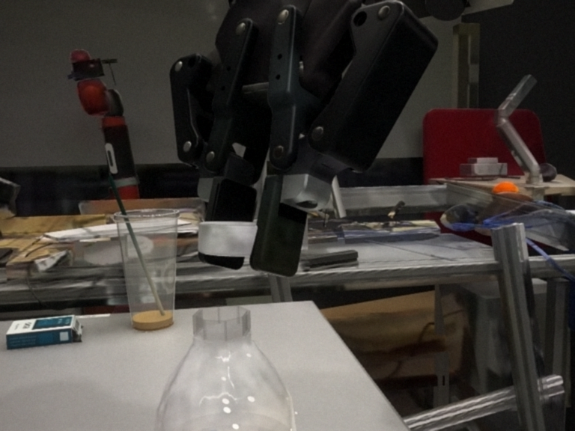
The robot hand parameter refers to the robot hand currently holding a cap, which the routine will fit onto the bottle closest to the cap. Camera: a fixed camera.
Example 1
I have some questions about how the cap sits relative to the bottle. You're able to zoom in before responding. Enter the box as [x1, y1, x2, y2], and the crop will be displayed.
[160, 210, 330, 380]
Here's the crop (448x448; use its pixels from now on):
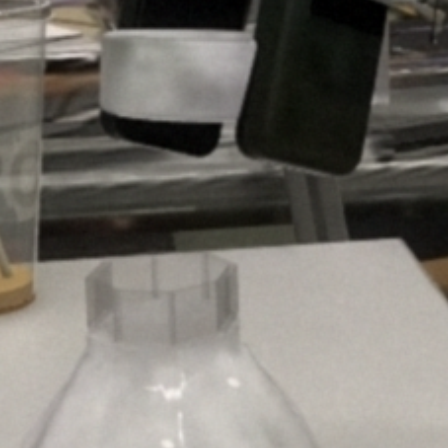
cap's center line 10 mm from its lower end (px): (198, 47)
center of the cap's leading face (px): (196, 111)
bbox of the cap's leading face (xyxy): [99, 102, 292, 122]
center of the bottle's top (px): (161, 270)
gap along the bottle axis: 26.8 mm
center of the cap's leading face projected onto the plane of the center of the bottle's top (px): (202, 280)

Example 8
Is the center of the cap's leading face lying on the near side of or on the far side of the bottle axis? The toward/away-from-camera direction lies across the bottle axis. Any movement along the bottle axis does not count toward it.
near side

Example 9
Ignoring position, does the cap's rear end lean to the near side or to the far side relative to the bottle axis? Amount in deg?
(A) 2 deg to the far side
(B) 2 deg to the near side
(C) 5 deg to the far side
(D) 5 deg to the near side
C

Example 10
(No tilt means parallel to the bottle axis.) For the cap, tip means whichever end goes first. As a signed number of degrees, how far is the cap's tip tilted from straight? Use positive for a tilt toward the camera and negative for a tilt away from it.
+5°
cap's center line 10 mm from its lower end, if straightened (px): (194, 47)
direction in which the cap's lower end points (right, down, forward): [-0.03, 1.00, 0.03]
